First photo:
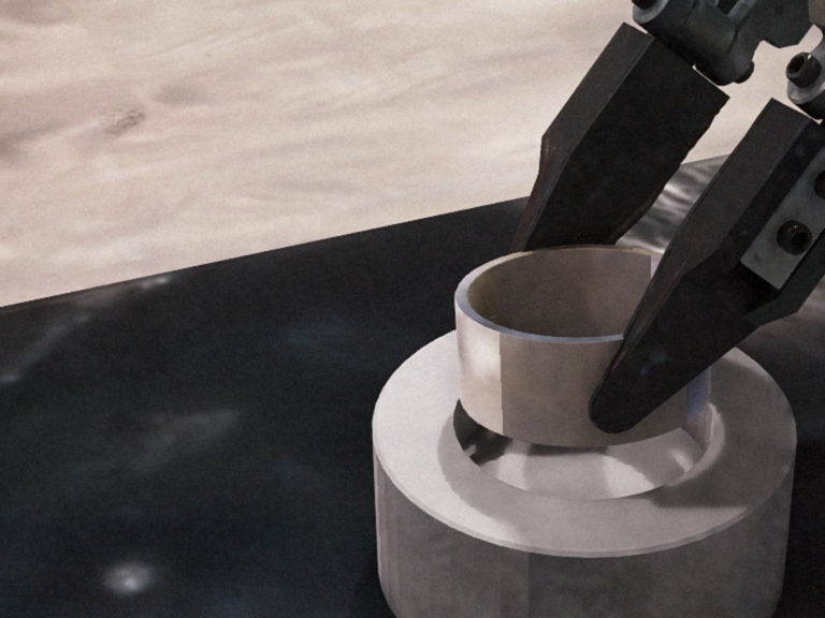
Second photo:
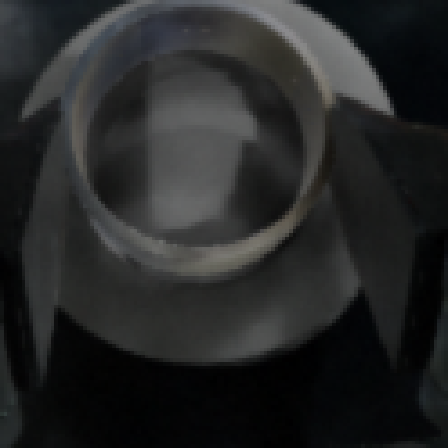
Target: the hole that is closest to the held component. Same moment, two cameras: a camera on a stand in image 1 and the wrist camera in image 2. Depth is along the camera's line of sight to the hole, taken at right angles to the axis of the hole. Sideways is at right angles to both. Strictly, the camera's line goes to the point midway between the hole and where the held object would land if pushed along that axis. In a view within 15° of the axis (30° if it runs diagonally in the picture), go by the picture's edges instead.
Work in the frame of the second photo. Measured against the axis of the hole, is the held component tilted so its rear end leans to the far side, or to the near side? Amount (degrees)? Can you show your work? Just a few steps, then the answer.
Bottom at [195, 153]
10 mm back along its center line: [197, 137]
If it were straight, that would be at [186, 136]
The difference has a component of 5.7 px to the near side
At about 5.65 px/mm, that's 5.7 / 5.65 = 1.0 mm
Its rear end leans asin(1.0 / 10) = 6° that way, so its bottom points to the far side
Final answer: Near side, 6°

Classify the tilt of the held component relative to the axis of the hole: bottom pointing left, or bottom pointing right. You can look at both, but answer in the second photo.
Left
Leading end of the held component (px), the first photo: [584, 391]
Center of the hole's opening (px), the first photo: [583, 419]
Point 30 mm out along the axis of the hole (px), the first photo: [586, 275]
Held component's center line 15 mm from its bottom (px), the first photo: [582, 313]
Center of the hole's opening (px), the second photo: [198, 160]
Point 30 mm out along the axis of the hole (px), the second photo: [169, 106]
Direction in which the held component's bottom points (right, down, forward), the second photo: [0.03, 0.33, 0.95]
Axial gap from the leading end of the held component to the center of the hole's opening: 5.7 mm
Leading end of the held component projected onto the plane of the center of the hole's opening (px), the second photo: [199, 161]
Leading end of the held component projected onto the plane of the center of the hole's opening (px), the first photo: [583, 417]

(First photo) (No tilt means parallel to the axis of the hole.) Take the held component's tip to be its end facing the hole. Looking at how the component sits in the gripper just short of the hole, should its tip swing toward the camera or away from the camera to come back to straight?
Its tip should swing 10° away from the camera.

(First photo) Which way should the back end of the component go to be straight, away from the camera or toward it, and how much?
Toward the camera, 10 degrees.

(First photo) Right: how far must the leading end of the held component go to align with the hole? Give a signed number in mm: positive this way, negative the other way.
-0.1
